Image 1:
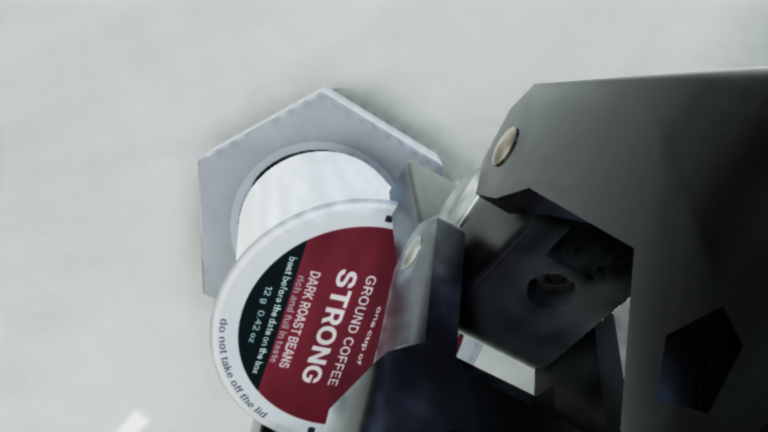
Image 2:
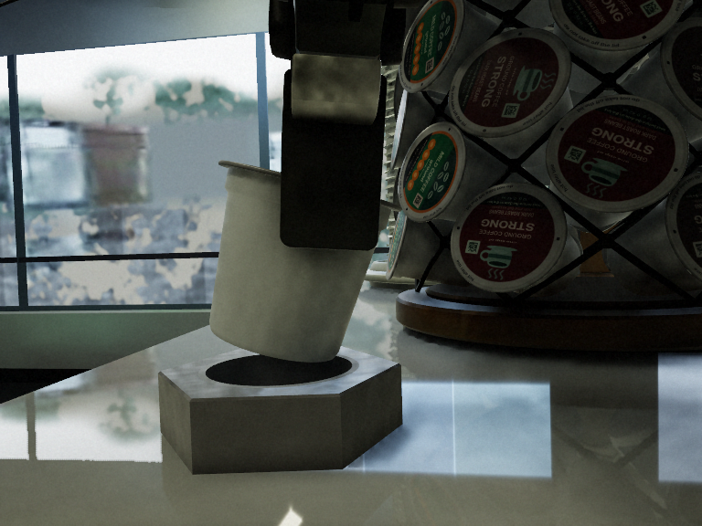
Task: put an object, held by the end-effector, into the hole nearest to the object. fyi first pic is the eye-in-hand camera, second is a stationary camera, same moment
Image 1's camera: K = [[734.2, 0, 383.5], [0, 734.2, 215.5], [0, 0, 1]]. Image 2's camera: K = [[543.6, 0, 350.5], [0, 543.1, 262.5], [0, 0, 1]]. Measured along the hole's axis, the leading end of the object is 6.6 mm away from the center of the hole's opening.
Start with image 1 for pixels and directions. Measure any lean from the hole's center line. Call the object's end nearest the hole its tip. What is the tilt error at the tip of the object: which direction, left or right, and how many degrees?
Left, 14°

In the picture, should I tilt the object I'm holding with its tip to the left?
No

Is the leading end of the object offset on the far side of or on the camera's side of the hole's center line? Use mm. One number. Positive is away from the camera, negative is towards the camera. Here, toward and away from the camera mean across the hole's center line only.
-4

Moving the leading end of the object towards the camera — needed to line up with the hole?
no

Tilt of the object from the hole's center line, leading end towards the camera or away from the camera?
towards

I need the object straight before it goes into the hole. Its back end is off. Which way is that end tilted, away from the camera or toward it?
Away from the camera.

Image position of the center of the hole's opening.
(320, 231)

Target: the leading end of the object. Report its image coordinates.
(318, 223)

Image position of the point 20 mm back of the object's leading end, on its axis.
(333, 264)

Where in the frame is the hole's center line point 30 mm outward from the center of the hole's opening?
(311, 271)

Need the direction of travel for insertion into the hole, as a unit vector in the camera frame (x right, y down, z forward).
[-0.02, -0.25, 0.97]

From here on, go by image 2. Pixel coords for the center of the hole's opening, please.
(279, 367)

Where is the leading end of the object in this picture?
(273, 341)

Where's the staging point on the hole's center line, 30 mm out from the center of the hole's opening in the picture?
(276, 257)

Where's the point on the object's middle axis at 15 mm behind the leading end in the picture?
(286, 289)

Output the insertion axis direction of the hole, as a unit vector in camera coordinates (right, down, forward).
[0.03, 1.00, 0.04]

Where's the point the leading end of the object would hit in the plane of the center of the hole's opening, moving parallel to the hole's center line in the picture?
(274, 364)

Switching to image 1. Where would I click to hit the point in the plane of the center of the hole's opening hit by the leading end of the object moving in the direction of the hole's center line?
(320, 216)

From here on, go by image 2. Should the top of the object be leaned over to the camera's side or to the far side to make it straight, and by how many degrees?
To the far side, 5 degrees.

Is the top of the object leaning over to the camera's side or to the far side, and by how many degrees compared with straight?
To the camera's side, 5 degrees.

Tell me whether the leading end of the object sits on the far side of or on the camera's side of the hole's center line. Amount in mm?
3 mm to the far side

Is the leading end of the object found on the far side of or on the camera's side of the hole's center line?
far side

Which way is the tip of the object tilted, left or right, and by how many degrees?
Left, 15 degrees
